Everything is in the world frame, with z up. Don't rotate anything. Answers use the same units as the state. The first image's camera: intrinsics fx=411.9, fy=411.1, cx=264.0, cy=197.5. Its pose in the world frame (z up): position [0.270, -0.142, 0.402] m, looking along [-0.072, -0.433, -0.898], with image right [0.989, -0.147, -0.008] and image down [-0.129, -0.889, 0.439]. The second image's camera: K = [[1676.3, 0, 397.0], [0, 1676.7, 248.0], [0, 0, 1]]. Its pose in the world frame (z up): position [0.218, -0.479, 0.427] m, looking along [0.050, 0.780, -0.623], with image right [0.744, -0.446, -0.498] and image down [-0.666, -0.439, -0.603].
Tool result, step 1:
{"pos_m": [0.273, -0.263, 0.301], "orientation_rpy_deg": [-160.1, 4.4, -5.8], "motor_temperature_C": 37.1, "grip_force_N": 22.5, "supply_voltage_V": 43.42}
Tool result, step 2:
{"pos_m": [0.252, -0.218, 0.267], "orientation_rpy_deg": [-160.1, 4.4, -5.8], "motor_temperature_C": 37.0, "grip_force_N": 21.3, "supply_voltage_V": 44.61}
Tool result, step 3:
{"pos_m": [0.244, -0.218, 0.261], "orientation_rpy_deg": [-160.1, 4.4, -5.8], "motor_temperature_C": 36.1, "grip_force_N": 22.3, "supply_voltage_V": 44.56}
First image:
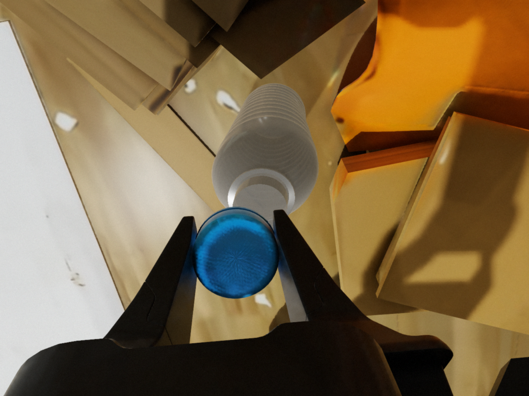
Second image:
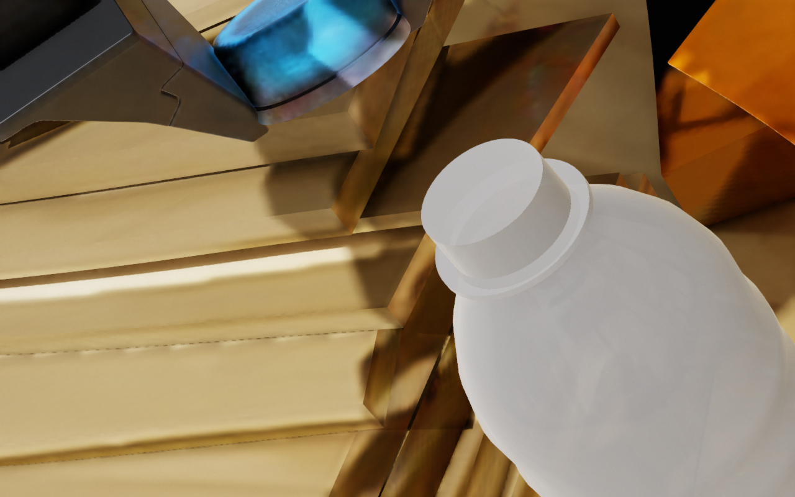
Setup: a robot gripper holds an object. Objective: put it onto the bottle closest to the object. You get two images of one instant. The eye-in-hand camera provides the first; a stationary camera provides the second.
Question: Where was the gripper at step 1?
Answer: [0.273, -0.263, 0.301]

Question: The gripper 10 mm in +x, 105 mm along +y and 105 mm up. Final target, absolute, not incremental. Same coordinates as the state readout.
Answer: [0.254, -0.113, 0.366]
